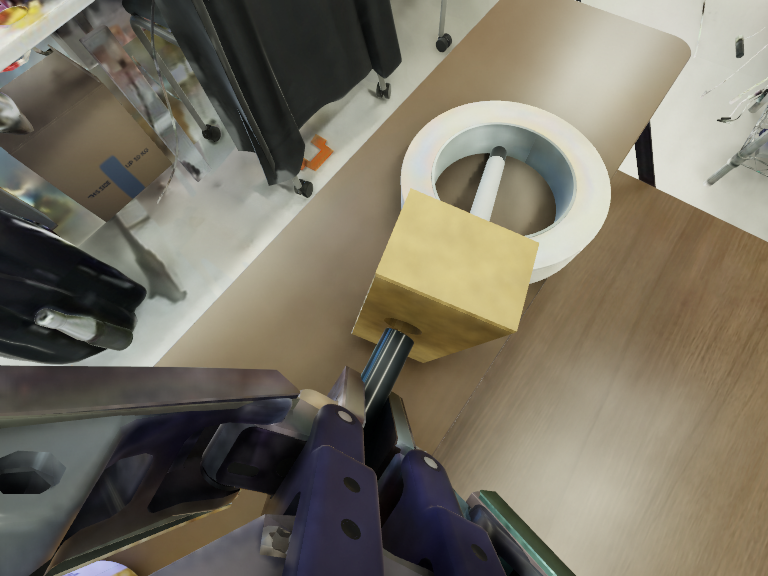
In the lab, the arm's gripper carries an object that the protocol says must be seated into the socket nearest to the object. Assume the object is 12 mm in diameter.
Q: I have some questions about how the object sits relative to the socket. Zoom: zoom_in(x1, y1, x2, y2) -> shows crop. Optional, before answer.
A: zoom_in(330, 290, 490, 450)
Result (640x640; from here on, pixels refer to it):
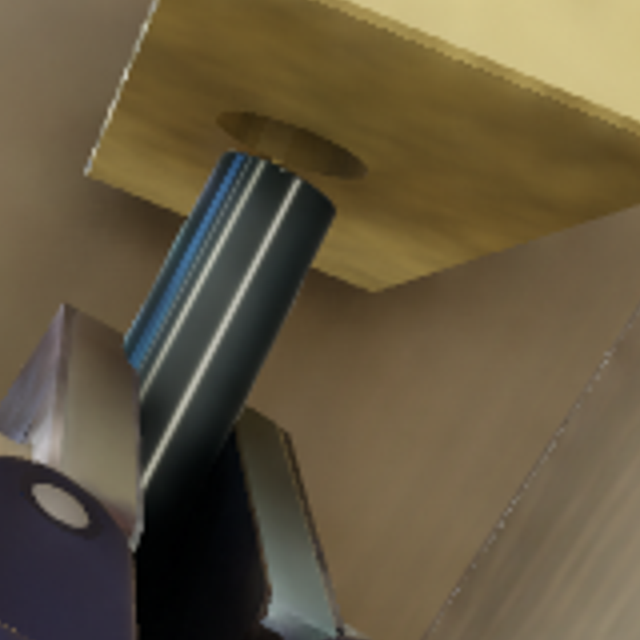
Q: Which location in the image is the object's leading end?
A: (279, 182)
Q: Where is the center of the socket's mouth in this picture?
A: (291, 145)
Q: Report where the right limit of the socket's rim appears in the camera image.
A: (367, 174)
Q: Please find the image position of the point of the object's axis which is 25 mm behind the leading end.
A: (153, 433)
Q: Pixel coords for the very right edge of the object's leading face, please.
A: (337, 212)
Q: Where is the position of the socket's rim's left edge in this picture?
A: (215, 117)
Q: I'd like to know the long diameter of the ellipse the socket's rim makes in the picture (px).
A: 163 px
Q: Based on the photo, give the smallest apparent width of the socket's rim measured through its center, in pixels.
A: 39 px
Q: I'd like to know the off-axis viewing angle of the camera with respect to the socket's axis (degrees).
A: 76 degrees
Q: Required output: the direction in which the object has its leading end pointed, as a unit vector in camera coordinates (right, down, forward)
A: [0.45, -0.83, 0.34]
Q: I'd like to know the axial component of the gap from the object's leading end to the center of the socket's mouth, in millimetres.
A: 4 mm
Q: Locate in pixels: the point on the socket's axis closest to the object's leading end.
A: (277, 182)
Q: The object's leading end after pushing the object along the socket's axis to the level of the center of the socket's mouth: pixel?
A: (292, 146)
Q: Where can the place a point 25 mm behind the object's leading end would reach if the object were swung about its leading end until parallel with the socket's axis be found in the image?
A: (181, 447)
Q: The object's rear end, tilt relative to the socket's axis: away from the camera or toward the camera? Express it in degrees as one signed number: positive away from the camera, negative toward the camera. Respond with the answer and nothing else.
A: -2
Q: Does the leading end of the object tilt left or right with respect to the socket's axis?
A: right
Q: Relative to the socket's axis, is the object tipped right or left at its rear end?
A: left
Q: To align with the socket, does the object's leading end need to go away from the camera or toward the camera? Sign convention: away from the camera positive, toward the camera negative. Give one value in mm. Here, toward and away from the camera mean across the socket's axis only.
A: 0
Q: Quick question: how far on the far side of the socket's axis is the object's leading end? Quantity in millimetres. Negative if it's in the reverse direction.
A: 0
